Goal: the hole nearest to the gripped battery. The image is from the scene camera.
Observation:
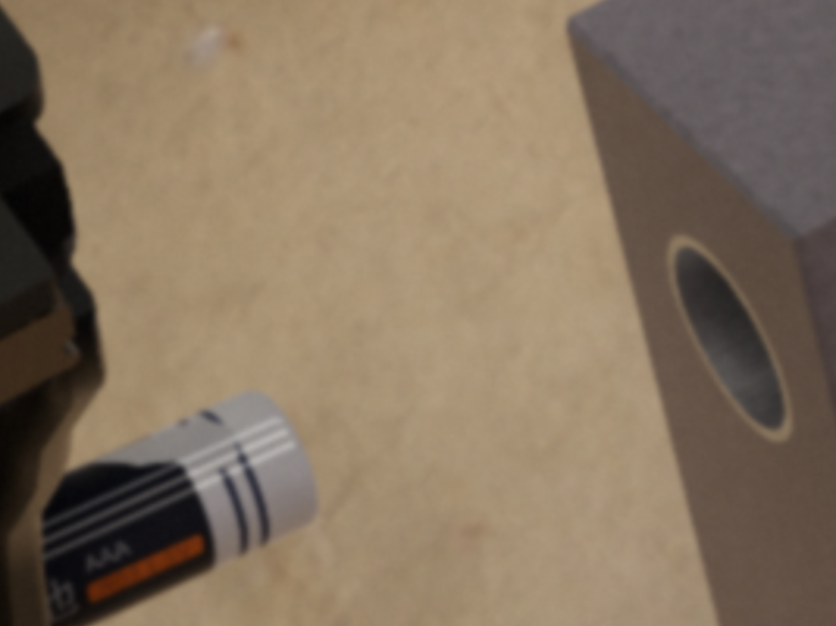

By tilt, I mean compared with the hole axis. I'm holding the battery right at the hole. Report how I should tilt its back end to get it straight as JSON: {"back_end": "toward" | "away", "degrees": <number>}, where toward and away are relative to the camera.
{"back_end": "away", "degrees": 4}
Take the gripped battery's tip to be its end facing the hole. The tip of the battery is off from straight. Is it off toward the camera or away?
away
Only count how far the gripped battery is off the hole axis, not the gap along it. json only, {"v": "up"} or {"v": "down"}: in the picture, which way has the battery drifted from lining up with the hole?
{"v": "up"}
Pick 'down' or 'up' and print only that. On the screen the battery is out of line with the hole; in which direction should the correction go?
down
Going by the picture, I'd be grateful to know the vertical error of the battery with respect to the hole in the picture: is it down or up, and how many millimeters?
Up, 7 mm
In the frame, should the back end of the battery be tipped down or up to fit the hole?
down
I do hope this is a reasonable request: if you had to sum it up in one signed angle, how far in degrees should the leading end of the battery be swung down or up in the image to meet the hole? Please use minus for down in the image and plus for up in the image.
+3°
